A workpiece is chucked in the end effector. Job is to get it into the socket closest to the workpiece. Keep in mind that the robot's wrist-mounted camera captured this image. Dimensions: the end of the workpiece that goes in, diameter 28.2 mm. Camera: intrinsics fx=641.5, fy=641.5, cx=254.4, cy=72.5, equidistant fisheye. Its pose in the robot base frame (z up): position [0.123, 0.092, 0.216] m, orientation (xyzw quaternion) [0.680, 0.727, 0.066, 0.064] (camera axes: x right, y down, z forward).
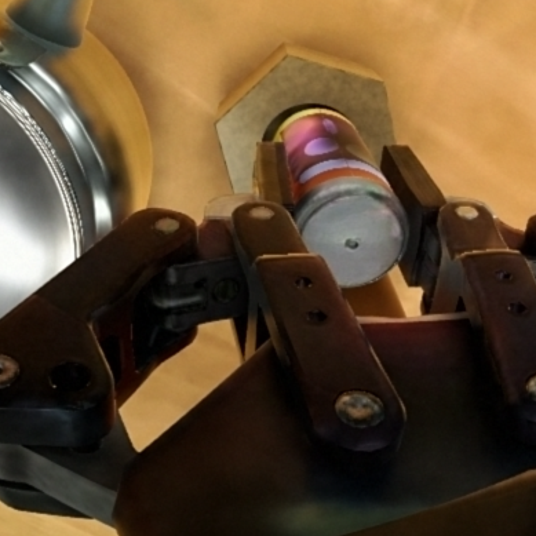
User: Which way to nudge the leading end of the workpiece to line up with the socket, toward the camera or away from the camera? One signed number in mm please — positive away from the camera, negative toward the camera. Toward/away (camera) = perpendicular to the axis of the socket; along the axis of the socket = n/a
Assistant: 0.5
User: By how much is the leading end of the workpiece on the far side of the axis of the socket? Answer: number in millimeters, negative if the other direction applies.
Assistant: -0.5
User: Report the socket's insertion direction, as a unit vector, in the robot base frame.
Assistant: [0.00, 0.00, -1.00]
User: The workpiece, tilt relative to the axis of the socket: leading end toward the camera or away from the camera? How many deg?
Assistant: toward, 6°
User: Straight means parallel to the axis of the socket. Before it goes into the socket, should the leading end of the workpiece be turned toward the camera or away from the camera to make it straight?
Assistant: away
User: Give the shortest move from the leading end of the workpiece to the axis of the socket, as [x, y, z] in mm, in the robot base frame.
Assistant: [1.0, -1.4, 0.0]
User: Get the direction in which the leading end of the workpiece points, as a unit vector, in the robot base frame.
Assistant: [-0.10, -0.04, -0.99]
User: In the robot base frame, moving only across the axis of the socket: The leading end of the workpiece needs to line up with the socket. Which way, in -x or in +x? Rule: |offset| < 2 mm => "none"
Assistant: none
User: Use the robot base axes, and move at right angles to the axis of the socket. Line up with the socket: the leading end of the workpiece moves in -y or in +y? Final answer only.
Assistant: -y
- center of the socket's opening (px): (310, 150)
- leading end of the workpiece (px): (315, 149)
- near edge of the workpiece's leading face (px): (304, 108)
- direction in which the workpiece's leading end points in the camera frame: [-0.03, -0.28, 0.96]
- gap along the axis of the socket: 1.2 mm
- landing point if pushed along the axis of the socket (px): (315, 148)
